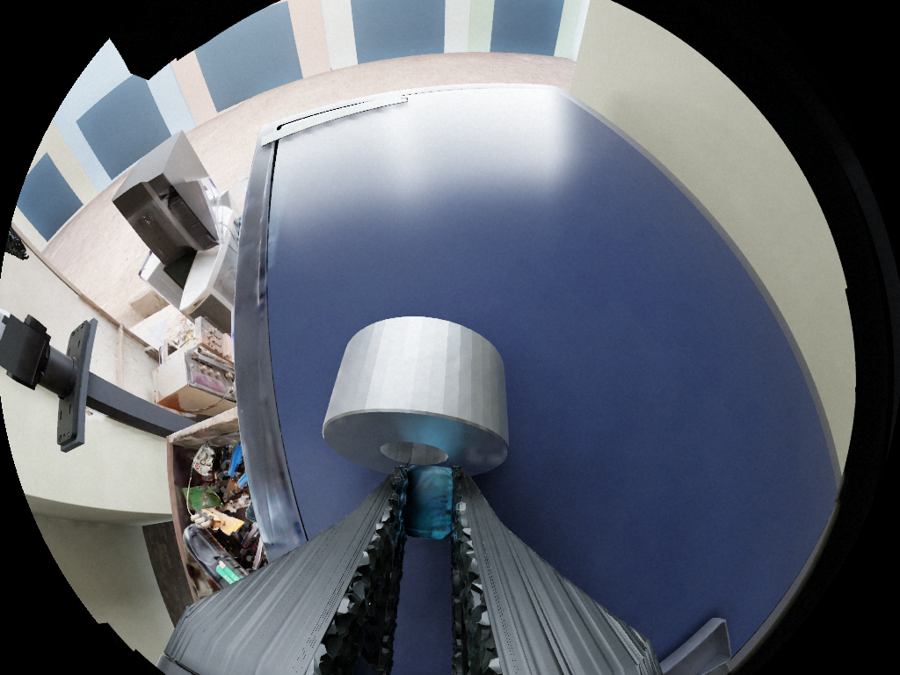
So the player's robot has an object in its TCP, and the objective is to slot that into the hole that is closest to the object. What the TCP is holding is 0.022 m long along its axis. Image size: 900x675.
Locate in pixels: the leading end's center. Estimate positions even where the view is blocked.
(431, 467)

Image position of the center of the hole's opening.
(414, 454)

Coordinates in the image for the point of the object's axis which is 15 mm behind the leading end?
(428, 514)

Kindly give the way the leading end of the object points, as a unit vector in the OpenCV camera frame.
[0.06, -0.87, 0.50]

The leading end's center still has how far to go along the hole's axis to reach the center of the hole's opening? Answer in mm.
2.8 mm

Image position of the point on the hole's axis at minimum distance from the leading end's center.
(413, 462)

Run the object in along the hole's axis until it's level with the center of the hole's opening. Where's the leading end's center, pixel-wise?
(432, 459)

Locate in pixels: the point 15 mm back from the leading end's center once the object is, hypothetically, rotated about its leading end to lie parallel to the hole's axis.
(428, 514)

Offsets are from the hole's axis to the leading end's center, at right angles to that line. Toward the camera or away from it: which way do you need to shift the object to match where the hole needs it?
Toward

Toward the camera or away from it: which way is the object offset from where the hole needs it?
Away

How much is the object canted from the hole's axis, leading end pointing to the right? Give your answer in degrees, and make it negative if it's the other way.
-1

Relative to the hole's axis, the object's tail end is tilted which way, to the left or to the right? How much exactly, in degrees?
right, 1°

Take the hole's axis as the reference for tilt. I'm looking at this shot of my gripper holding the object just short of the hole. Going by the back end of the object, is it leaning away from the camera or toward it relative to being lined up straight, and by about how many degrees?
Away from the camera, 11°

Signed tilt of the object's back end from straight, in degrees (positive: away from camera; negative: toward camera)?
+11°

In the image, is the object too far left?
No

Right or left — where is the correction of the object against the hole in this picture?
Left

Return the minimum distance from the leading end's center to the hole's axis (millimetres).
6.6 mm
